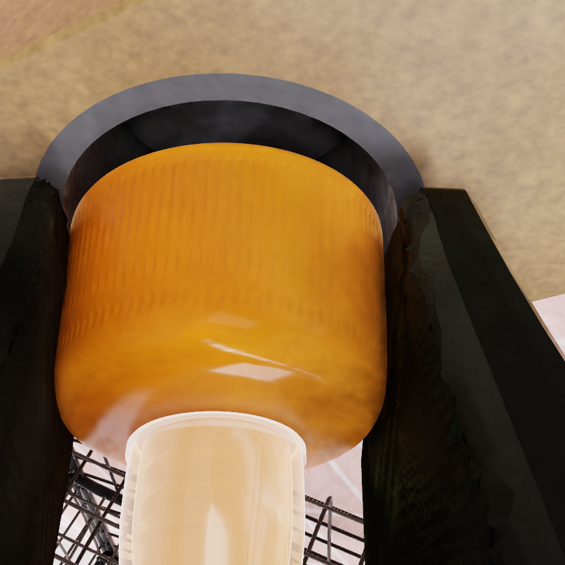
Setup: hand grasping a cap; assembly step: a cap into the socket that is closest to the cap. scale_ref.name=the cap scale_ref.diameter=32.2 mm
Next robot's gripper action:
Swing the cap's rear end 4° towards the camera, pivoting on its leading end. Move the cap 3.4 mm away from the camera. Then guide it straight in.
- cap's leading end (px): [227, 237]
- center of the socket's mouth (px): [229, 226]
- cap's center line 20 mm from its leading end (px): [216, 420]
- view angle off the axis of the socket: 50°
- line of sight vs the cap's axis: 54°
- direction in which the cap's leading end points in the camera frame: [0.04, -0.75, 0.66]

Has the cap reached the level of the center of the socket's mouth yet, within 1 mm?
no
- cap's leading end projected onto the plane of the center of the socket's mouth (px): [229, 206]
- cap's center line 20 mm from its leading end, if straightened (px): [215, 413]
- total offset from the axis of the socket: 3.4 mm
